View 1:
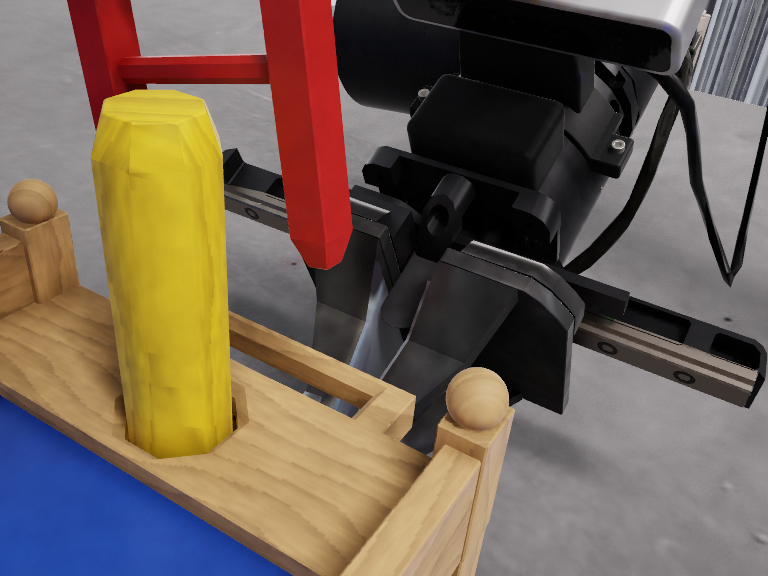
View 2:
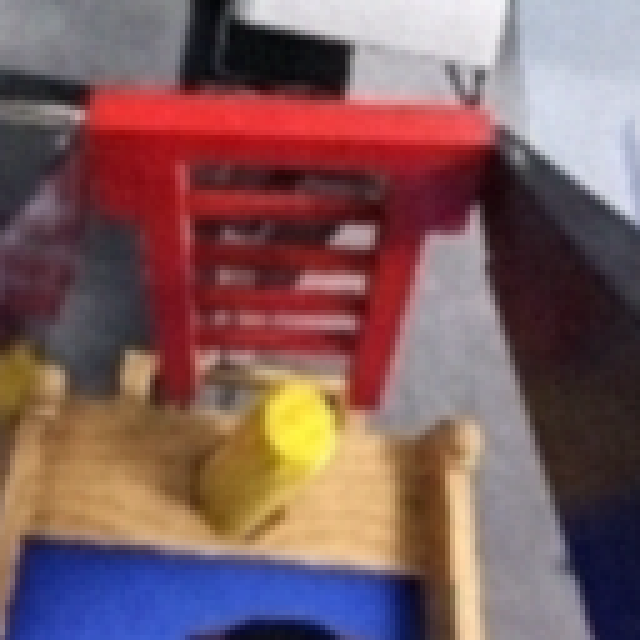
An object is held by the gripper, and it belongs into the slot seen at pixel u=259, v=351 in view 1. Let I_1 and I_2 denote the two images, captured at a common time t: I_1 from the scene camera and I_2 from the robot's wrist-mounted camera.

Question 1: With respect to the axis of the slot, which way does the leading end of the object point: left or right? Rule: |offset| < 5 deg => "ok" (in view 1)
Right
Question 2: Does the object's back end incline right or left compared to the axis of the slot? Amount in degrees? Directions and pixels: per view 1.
Left, 7.1 deg
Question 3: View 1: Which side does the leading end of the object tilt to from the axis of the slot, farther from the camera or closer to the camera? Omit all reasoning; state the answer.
Closer
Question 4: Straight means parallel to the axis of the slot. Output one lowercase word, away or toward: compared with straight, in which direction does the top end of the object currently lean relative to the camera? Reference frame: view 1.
away
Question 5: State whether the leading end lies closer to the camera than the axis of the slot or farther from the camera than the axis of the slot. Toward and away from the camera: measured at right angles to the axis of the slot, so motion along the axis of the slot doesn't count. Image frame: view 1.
Closer
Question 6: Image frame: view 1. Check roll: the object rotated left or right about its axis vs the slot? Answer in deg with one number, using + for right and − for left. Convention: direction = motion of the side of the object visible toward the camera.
-0.1
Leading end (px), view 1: (229, 250)
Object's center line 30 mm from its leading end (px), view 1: (198, 62)
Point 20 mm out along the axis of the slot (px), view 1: (258, 262)
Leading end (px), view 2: (271, 397)
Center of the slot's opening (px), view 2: (245, 395)
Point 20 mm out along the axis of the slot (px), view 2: (264, 368)
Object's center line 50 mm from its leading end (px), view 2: (279, 288)
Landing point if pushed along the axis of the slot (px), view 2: (245, 431)
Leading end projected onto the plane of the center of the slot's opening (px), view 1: (233, 373)
